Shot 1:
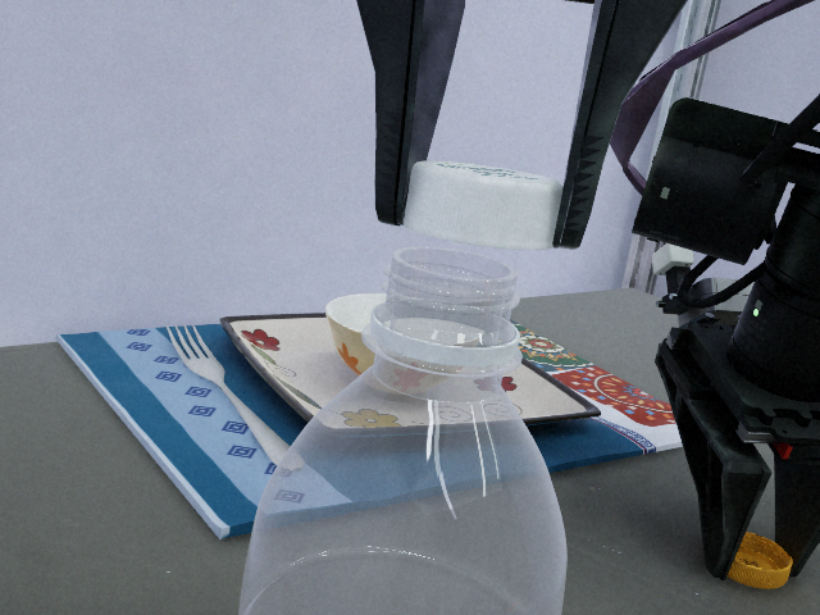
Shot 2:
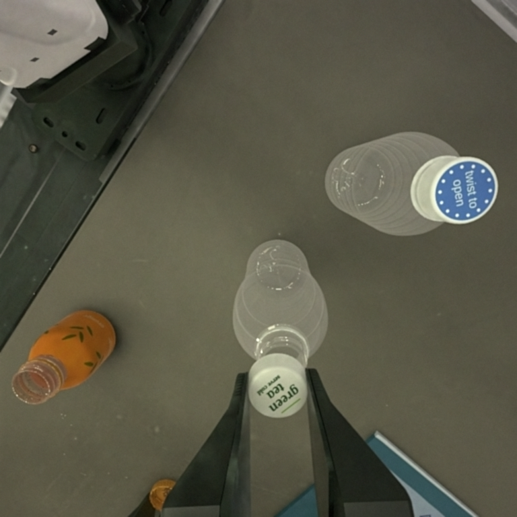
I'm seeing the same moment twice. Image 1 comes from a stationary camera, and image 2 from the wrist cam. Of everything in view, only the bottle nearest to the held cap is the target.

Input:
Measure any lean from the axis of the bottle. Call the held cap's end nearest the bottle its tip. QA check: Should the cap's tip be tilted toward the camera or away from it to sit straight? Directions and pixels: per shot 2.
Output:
The tip should be tilted 3° away from the camera.
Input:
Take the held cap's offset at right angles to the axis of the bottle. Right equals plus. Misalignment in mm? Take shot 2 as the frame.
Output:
-3.2 mm
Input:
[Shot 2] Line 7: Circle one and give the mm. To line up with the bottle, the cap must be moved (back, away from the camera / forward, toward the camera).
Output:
Forward, toward the camera, 5.0 mm
